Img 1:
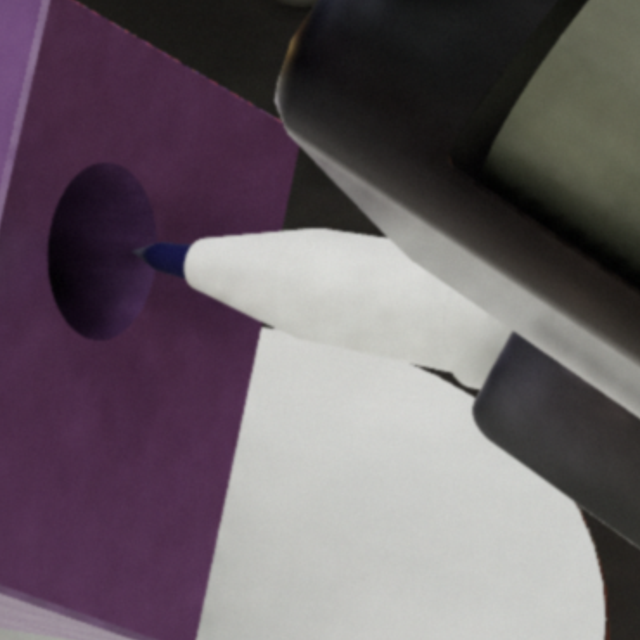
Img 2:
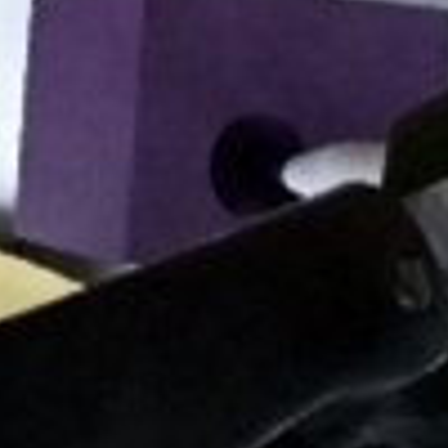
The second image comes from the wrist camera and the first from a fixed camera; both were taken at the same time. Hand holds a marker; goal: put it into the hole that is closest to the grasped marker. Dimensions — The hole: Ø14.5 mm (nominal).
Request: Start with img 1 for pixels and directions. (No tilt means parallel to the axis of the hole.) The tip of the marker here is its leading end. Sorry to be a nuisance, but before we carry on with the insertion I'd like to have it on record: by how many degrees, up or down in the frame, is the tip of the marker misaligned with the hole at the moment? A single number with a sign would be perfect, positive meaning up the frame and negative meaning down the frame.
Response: +6°

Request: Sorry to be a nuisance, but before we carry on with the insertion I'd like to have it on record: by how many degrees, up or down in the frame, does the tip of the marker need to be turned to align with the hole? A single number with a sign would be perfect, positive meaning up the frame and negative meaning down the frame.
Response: -6°

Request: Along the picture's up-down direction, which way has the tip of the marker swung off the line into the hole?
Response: Upward

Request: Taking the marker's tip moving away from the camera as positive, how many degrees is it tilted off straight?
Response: 2°

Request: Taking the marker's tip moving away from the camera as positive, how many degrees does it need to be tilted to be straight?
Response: -2°

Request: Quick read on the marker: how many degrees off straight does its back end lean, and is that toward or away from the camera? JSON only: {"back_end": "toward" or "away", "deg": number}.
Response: {"back_end": "toward", "deg": 2}
